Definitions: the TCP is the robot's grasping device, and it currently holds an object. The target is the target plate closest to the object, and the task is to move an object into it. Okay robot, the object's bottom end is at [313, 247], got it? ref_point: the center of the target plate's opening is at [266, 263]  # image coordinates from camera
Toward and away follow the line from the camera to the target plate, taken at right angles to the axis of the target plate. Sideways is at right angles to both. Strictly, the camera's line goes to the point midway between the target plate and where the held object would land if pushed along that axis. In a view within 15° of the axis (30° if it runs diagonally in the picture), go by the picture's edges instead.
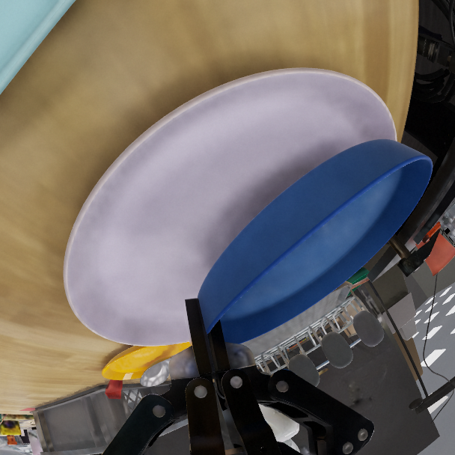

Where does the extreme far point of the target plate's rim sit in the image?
[297, 290]

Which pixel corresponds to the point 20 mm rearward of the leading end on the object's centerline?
[331, 270]

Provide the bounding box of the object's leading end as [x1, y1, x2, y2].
[197, 138, 400, 317]

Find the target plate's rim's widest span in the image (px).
368 px

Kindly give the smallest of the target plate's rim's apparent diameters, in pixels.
211 px

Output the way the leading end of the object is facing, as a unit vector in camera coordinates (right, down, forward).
[-0.44, -0.73, 0.52]

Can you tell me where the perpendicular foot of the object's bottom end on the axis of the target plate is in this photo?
[273, 273]

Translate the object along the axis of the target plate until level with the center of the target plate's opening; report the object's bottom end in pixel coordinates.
[306, 238]

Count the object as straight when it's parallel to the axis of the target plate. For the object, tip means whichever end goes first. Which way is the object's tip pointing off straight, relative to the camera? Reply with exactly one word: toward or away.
toward

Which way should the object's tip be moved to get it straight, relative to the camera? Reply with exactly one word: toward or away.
away

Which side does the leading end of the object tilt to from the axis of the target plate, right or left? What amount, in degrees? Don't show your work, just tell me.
left, 1°

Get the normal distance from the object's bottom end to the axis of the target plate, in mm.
33 mm
